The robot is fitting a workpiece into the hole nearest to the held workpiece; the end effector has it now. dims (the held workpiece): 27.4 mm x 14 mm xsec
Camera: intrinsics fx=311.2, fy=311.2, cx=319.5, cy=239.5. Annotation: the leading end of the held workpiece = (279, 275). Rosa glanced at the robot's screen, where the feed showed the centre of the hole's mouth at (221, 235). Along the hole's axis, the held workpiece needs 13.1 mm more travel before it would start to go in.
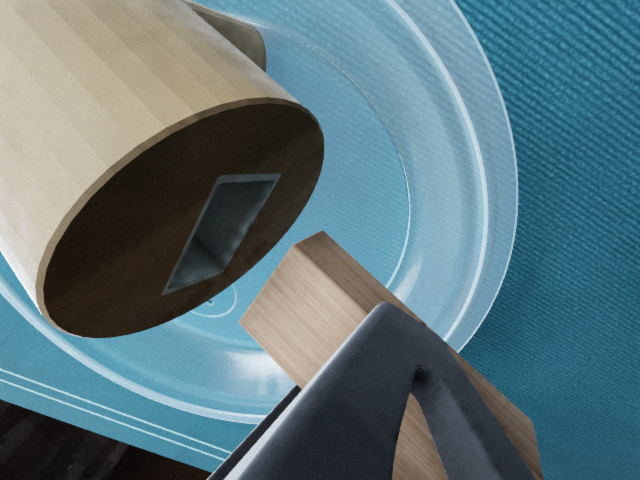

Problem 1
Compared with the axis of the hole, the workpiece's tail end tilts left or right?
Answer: Right
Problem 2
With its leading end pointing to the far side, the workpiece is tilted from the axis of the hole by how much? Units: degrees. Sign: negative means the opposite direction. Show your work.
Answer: If it were straight, the workpiece would be seen about 76° from end-on
It's seen about 79° from end-on
Its tail end leans 79 - 76 = 3° to the far side, so its leading end points to the near side
Answer: -3
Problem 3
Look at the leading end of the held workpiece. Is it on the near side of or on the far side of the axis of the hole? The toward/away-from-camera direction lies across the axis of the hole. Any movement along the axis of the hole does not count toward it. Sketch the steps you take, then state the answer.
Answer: Leading end at (279, 275), hole at (221, 235)
Gap along the axis ≈ 13.1 mm
Pushed straight in, it lands at (244, 238)
Its miss has a component of 17.7 px to the far side
Scale that way ≈ 1.82 px/mm
Offset = 17.7 / 1.82 = 9.7 mm
Answer: Far side
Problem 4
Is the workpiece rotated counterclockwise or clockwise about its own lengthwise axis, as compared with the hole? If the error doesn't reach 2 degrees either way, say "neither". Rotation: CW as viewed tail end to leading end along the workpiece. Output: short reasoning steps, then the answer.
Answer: Across its leading end, its midline runs from (254, 310) to (308, 235)
Matched to the hole, that would run from (254, 310) to (309, 235)
So it's rolled about 1° counterclockwise
Answer: neither
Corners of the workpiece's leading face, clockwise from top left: (291, 243), (322, 228), (270, 299), (236, 323)
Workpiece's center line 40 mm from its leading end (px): (409, 403)
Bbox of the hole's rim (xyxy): [166, 179, 275, 290]
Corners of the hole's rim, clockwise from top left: (219, 183), (275, 179), (222, 269), (166, 290)
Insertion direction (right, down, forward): [-0.69, -0.69, 0.23]
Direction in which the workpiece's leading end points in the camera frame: [-0.72, -0.67, 0.18]
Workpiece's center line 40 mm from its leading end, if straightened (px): (405, 412)
